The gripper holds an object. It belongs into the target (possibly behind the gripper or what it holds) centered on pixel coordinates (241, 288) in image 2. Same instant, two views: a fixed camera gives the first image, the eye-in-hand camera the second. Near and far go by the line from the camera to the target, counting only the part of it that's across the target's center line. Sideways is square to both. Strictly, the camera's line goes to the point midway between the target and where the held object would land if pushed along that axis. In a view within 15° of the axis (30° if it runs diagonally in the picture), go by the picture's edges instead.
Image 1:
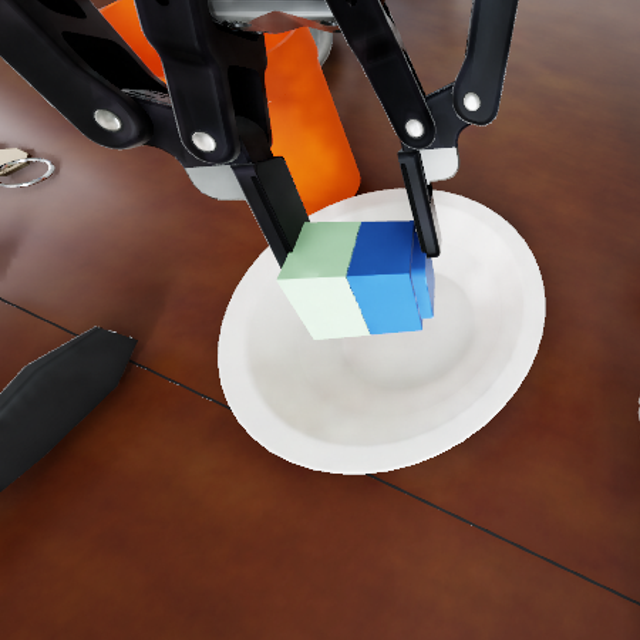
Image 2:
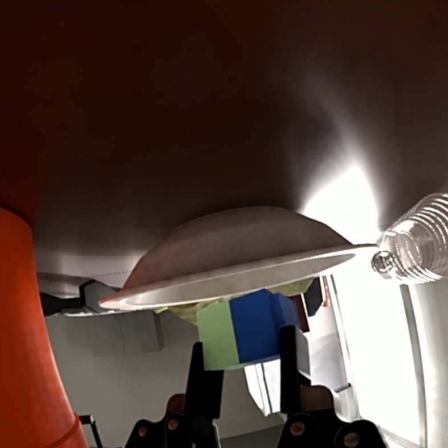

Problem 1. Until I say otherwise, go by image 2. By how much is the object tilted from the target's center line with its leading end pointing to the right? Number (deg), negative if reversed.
1

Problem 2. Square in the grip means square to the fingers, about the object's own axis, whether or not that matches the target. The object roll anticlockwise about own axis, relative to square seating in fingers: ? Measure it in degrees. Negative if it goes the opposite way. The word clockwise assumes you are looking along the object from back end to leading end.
-2

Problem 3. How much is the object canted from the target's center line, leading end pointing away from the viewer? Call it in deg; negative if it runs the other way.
17

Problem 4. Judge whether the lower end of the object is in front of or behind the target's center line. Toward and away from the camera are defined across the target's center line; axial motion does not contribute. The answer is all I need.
Behind

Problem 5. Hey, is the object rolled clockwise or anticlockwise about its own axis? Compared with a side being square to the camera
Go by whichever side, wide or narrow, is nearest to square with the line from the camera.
Anticlockwise
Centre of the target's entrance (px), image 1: (392, 301)
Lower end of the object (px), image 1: (375, 305)
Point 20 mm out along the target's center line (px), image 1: (375, 279)
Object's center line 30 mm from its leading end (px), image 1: (354, 249)
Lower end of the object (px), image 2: (242, 305)
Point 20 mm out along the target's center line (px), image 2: (249, 326)
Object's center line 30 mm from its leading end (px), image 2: (253, 360)
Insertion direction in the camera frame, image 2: [-0.19, -0.93, 0.31]
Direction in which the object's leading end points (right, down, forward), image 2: [-0.16, -0.81, 0.57]
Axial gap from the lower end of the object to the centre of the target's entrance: 8.9 mm
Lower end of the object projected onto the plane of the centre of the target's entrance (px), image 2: (239, 289)
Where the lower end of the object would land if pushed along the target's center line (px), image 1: (383, 314)
